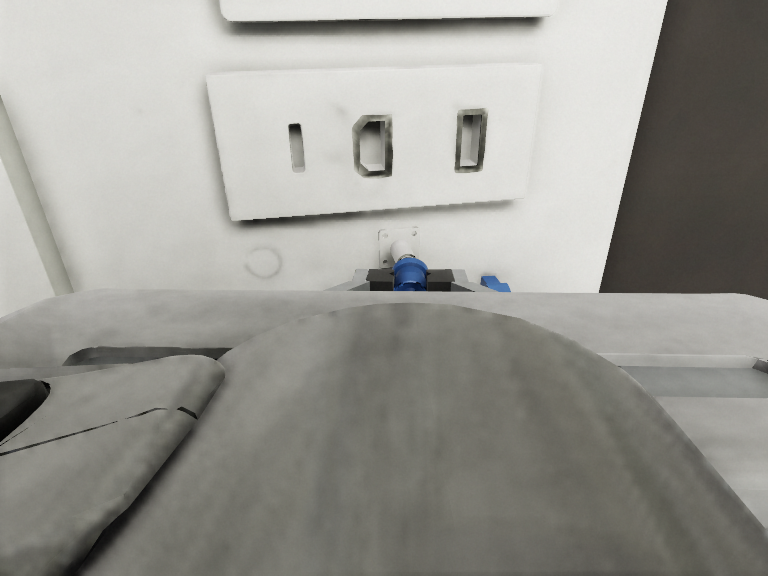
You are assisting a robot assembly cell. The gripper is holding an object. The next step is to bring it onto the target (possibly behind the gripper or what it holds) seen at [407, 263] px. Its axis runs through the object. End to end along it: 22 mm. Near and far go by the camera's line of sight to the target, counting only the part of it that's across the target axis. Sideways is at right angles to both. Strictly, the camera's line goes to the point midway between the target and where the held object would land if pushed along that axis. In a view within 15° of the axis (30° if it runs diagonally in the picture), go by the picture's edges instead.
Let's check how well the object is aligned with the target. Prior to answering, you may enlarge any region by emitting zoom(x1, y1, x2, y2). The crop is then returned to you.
zoom(370, 210, 470, 310)
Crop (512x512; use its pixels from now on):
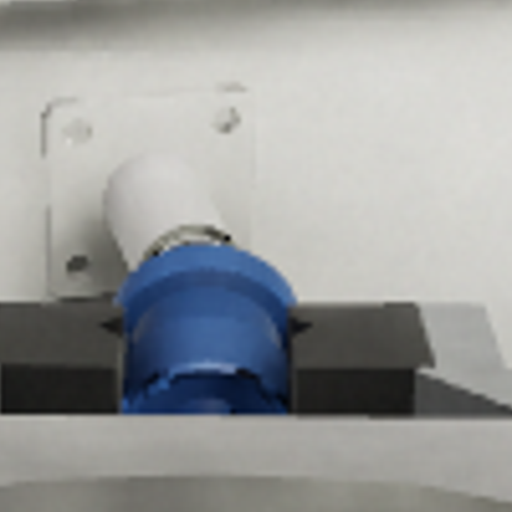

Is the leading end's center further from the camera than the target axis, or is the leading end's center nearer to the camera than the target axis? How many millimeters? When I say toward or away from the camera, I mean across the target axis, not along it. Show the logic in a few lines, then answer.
Leading end at (205, 318), target at (192, 276)
Gap along the axis ≈ 2.5 mm
Pushed straight on, it lands at (198, 303)
Its miss has a component of 27.4 px further from the camera
Scale that way ≈ 11.08 px/mm
Offset = 27.4 / 11.08 = 2.5 mm
Answer: further, 2.5 mm

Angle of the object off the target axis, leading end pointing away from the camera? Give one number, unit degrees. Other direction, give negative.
-2

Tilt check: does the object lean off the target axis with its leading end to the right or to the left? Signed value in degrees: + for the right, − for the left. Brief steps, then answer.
Leading end at (205, 318)
10 mm back along its center line: (205, 396)
If it were straight, that would be at (236, 379)
The difference has a component of 35.2 px to the left
At about 13.47 px/mm, that's 35.2 / 13.47 = 2.6 mm
Its tail end leans asin(2.6 / 10) = 15° that way, so its leading end points to the right
Answer: 15
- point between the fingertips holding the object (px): (205, 392)
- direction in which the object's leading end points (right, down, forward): [0.04, -0.61, 0.79]
